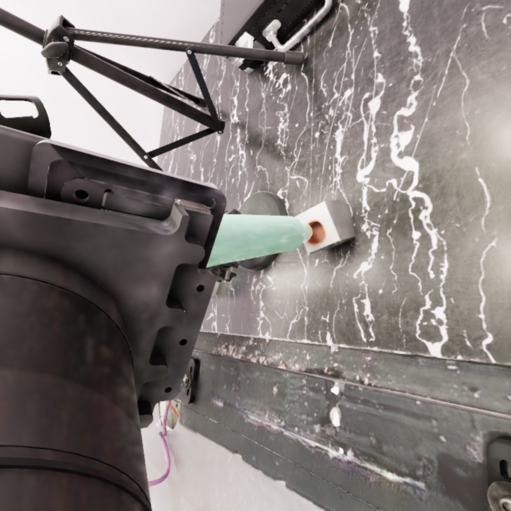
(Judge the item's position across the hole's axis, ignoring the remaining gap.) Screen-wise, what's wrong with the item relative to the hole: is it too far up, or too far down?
It's too far up on the screen.
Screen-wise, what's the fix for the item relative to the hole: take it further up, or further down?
Take it further down on the screen.
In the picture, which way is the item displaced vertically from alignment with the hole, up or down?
Up
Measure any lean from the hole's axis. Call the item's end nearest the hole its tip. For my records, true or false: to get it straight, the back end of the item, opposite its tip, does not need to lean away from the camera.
False
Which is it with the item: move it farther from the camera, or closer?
Move it closer to the camera, 8.6 mm.
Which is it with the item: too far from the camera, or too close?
Too far from the camera, 8.6 mm.
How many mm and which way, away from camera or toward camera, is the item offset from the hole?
8.6 mm away from the camera.
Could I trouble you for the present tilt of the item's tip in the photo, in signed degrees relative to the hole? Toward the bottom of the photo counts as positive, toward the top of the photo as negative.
+2.6°
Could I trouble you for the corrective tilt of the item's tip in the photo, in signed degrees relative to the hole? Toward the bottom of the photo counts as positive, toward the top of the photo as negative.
-2.6°
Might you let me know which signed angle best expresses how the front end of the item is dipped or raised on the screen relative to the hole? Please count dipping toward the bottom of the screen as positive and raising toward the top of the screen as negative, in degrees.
+2.6°
